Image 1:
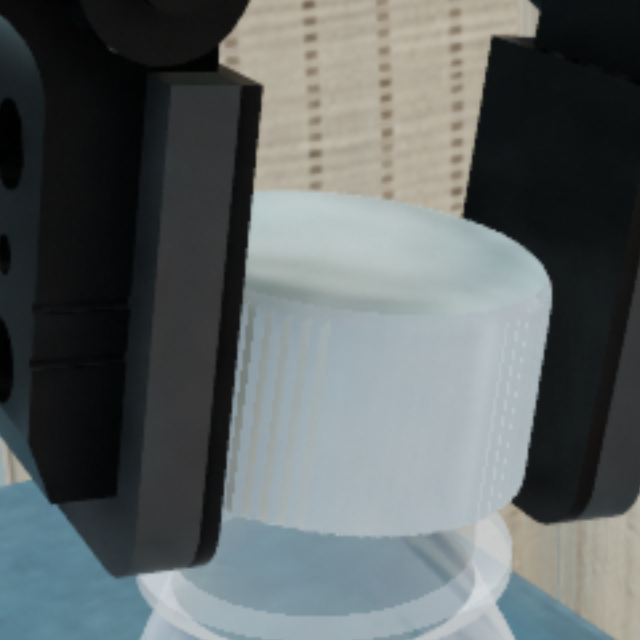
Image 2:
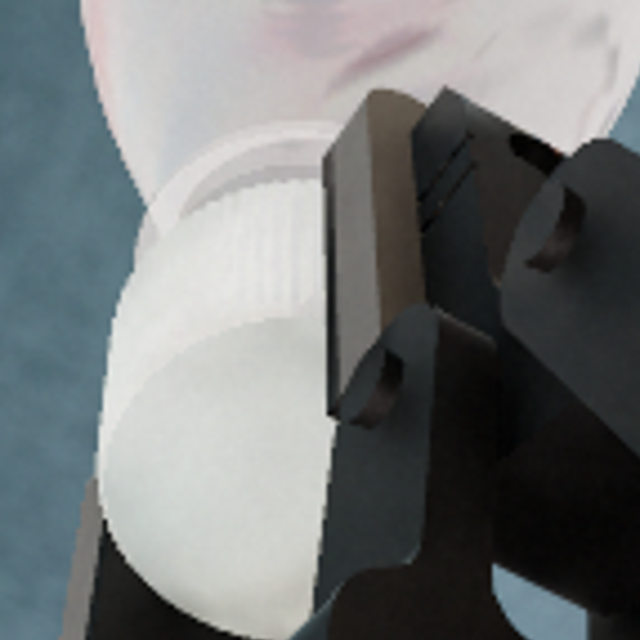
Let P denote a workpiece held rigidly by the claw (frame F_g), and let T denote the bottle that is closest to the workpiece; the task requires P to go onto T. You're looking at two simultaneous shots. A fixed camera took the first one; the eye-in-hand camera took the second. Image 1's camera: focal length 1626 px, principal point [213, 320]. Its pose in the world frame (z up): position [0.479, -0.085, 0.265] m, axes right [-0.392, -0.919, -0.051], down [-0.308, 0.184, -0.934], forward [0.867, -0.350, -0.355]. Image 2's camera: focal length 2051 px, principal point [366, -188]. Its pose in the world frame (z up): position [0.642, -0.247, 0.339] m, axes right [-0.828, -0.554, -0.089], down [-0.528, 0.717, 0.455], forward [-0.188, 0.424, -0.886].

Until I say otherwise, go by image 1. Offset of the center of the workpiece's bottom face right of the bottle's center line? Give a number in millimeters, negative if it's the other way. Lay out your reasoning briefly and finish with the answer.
Leading end at [325, 446], bottle at [321, 536]
Gap along the axis ≈ 8.3 mm
Pushed straight on, it lands at [327, 534]
Its miss has a component of 6.5 px right
Scale that way ≈ 11.77 px/mm
Offset = 6.5 / 11.77 = 0.6 mm
=> 0.6
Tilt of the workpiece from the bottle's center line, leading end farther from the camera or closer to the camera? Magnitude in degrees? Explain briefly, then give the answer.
If it were straight, the workpiece would be seen about 65° from end-on
It's seen about 66° from end-on
Its back end leans 66 - 65 = 1° farther from the camera, so its leading end points closer to the camera
=> 1° closer
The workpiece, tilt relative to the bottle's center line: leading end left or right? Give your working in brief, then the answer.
Leading end at [325, 446]
10 mm back along its center line: [339, 334]
If it were straight, that would be at [321, 335]
The difference has a component of 18.2 px right
At about 12.34 px/mm, that's 18.2 / 12.34 = 1.5 mm
Its back end leans asin(1.5 / 10) = 9° that way, so its leading end points left
=> Left
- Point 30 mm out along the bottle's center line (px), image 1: [310, 197]
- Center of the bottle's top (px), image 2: [314, 284]
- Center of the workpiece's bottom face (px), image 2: [308, 345]
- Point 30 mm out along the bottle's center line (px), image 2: [270, 549]
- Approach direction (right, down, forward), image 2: [0.09, -0.46, 0.89]
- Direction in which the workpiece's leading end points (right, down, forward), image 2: [-0.03, -0.37, 0.93]
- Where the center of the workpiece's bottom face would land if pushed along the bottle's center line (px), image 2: [319, 280]
